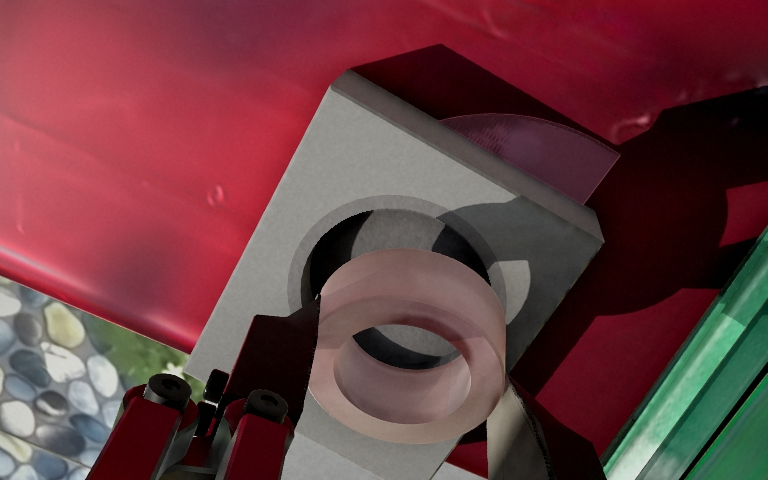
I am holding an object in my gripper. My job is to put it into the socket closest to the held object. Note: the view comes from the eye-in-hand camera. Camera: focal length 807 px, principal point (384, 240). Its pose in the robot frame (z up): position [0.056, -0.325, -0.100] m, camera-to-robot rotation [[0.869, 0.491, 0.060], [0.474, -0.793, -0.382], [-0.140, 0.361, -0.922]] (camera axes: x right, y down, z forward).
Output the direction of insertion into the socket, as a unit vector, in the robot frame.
[0.00, 0.00, -1.00]
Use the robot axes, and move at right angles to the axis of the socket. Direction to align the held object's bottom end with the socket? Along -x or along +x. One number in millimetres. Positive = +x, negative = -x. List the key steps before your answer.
Move right ≈ -4.7 mm, along [0.96, 0.27, 0.00]
Move to the far side ≈ 1.0 mm, along [0.27, -0.96, 0.00]
x: -4.7 × 0.96 + 1.0 × 0.27 = -4.2 mm
=> -4.2
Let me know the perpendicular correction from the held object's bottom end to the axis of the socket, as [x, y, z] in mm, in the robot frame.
[-4.2, -2.2, 0.0]
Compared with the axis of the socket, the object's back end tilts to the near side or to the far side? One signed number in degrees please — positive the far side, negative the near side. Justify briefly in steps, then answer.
If it were straight, the object would be seen about 28° from end-on
It's seen about 42° from end-on
Its back end leans 42 - 28 = 14° to the far side, so its leading end points to the near side
=> 14
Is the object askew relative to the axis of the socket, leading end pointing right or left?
left
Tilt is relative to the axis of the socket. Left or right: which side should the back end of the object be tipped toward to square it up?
Left
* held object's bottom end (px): (410, 323)
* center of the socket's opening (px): (395, 300)
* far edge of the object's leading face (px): (390, 387)
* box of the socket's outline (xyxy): [301, 208, 492, 384]
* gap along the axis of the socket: 11.2 mm
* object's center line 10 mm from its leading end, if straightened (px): (404, 345)
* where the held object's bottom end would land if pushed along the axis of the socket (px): (415, 301)
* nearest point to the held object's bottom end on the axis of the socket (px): (388, 321)
